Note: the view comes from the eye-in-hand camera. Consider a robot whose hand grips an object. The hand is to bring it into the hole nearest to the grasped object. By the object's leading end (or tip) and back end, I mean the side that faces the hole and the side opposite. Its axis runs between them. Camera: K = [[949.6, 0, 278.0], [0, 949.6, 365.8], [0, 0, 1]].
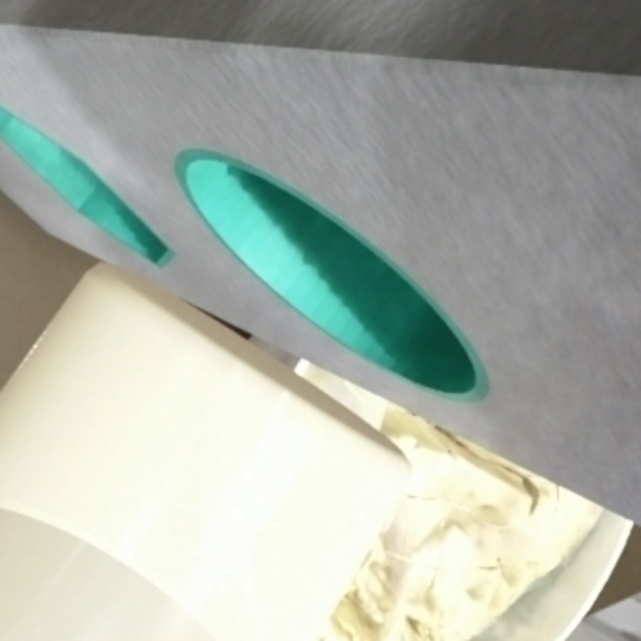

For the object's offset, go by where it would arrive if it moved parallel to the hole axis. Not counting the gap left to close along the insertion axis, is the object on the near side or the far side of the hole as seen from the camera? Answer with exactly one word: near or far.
near
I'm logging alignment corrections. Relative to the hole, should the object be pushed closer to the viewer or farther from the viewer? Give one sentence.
It should be pushed farther from the viewer.
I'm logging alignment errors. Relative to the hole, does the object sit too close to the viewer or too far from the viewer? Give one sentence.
It sits too close to the viewer.
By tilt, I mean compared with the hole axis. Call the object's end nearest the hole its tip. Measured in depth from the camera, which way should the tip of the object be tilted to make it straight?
Away from the camera
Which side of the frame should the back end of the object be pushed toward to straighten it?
Left
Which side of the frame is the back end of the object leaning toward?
Right
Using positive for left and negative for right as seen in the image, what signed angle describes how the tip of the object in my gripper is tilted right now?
5°
